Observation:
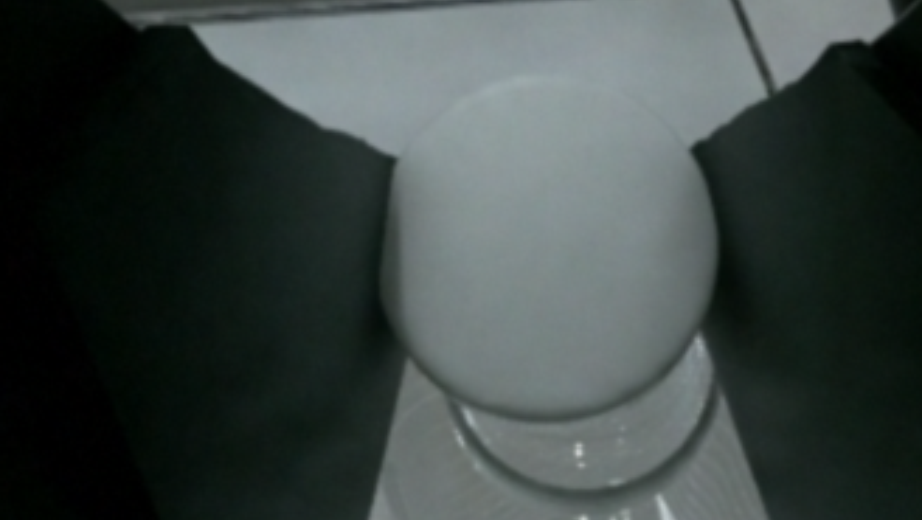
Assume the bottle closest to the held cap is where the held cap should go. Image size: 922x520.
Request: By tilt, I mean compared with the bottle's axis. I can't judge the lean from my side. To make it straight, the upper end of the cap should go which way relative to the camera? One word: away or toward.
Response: away
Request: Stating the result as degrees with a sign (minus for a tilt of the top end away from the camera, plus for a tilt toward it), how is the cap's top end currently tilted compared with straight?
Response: +18.4°
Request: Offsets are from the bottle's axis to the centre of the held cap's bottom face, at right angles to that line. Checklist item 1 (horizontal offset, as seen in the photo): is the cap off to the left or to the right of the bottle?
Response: Left
